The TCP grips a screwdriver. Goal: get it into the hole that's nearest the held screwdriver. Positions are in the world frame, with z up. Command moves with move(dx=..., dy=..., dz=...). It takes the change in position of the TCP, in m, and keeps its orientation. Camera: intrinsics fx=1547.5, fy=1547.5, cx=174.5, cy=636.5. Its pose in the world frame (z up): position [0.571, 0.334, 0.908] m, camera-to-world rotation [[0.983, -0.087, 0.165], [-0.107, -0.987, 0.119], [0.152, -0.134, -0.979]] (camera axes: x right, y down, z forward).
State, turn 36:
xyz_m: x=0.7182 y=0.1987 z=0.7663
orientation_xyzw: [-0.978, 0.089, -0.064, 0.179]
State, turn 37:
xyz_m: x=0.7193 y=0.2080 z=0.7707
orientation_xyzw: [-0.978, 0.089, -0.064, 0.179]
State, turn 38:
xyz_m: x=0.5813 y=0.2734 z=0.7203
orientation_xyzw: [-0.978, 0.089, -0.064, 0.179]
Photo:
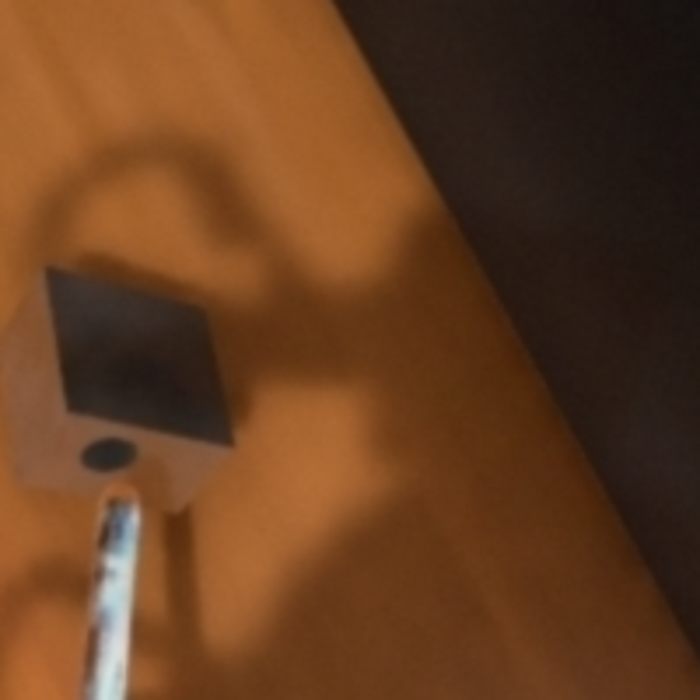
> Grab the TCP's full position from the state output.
x=0.5813 y=0.2734 z=0.7203
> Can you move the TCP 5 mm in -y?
move(dx=0.0000, dy=-0.0050, dz=0.0000)
